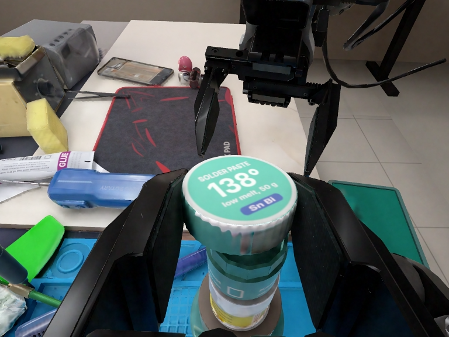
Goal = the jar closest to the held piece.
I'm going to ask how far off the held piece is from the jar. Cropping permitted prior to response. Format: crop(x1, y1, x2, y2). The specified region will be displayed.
crop(110, 80, 320, 290)
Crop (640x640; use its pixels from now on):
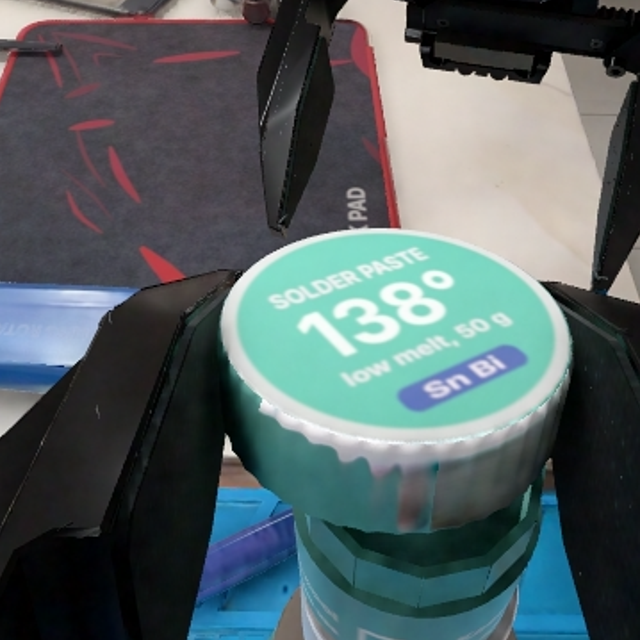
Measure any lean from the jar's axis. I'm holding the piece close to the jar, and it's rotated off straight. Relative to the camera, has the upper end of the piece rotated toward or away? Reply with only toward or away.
away
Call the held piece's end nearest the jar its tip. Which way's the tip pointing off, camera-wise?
Toward the camera.
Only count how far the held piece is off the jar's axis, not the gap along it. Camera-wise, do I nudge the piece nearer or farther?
farther
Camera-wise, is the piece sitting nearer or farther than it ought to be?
nearer
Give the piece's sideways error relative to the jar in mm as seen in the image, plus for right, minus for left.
-5 mm
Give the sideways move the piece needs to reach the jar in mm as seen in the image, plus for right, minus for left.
+5 mm
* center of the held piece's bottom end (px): (388, 400)
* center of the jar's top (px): (422, 457)
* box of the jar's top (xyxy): [298, 358, 546, 579]
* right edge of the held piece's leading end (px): (555, 422)
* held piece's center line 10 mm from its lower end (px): (394, 331)
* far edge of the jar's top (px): (433, 360)
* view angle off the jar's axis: 31°
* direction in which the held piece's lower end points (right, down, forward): [-0.04, 0.83, 0.56]
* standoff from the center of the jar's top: 16 mm
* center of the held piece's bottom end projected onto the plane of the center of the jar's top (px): (381, 472)
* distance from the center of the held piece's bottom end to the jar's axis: 6 mm
